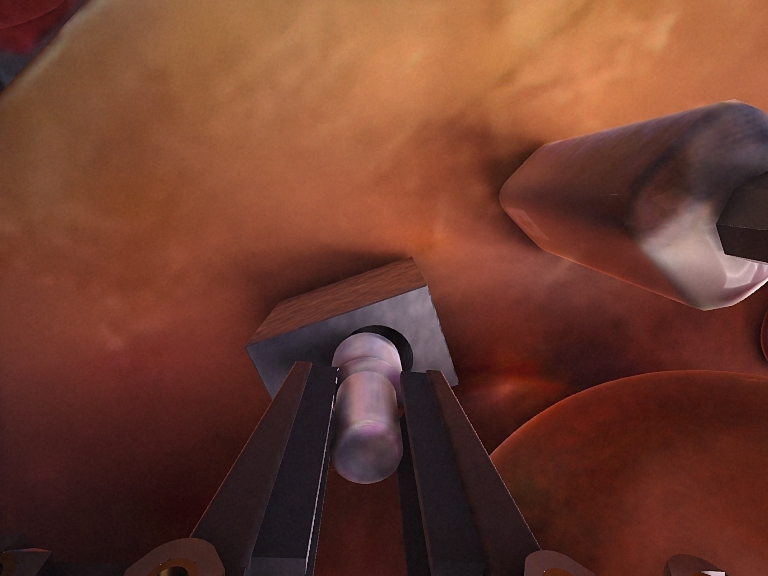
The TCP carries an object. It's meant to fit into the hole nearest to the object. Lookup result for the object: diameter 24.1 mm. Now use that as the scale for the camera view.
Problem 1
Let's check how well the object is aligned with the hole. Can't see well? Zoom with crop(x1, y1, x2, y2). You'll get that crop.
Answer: crop(300, 270, 540, 510)
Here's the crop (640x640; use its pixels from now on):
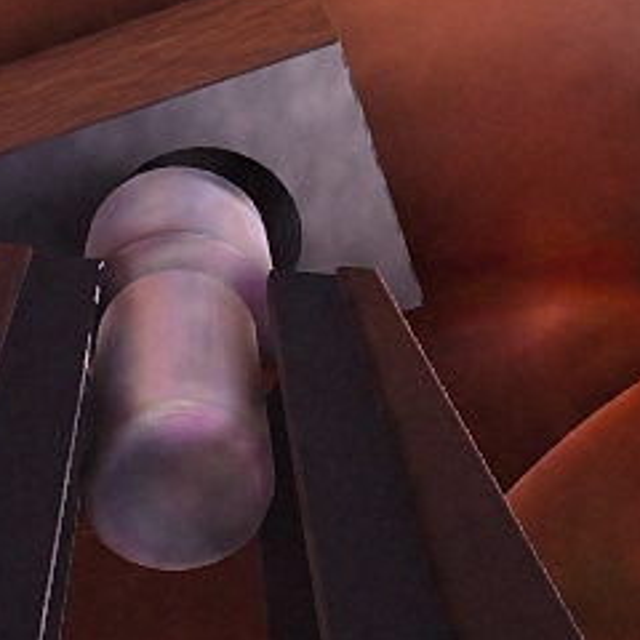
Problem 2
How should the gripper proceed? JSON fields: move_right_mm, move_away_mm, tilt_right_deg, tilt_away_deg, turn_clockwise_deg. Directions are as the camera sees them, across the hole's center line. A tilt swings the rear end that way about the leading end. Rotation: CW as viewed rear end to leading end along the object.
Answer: {"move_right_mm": 3.3, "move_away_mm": -0.7, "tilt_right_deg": -1, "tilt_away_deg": 1, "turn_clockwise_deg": 0}
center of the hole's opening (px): (202, 240)
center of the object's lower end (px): (177, 246)
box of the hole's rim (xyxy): [101, 147, 301, 327]
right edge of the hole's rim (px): (302, 240)
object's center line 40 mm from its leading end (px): (176, 449)
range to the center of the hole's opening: 12.9 cm
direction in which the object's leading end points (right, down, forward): [-0.05, -0.27, 0.96]
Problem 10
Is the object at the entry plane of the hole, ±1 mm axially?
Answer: yes
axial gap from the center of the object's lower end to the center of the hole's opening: 0 mm
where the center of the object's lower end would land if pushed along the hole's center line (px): (177, 244)
